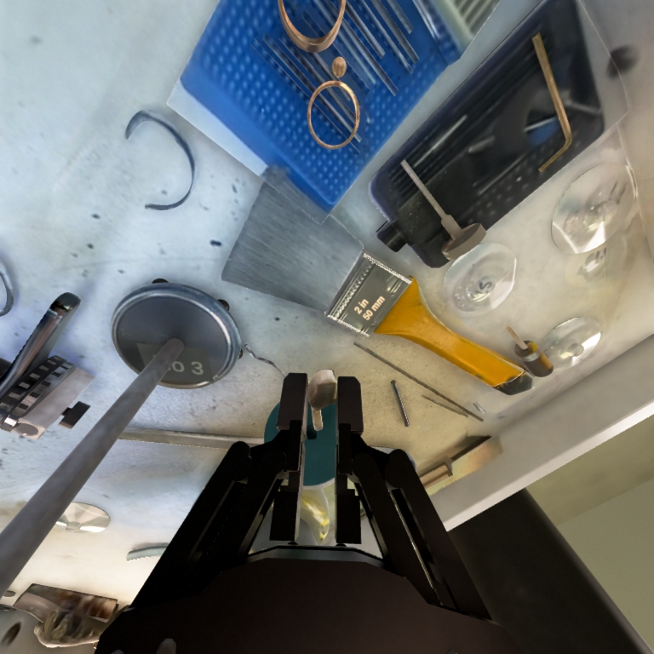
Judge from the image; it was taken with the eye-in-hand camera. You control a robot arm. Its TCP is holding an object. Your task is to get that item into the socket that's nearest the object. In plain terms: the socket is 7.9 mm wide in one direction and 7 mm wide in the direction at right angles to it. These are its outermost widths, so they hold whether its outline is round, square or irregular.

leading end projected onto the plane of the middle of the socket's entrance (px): (318, 427)
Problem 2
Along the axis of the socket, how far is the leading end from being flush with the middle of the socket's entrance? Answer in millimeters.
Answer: Hard to tell when looking along the axis: about 0 to 12 mm. A look from the side would help.
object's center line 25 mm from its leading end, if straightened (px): (316, 411)
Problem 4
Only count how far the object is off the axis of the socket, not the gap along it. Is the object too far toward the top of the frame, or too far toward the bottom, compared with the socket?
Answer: Too far toward the top
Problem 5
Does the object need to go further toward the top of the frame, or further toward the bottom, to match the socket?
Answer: Further toward the bottom
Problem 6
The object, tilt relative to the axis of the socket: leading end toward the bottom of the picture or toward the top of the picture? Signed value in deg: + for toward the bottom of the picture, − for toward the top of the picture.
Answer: -0.8
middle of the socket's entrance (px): (310, 432)
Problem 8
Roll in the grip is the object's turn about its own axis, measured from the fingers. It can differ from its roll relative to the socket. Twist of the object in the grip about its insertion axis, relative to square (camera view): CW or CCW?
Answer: CCW
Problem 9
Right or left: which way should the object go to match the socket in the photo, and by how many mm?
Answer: Left, 5 mm
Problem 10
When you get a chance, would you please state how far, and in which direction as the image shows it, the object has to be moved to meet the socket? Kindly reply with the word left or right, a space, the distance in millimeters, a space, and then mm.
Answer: left 5 mm
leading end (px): (318, 425)
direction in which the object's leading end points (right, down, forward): [0.00, 0.56, 0.83]
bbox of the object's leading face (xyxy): [313, 419, 322, 431]
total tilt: 0.8 deg
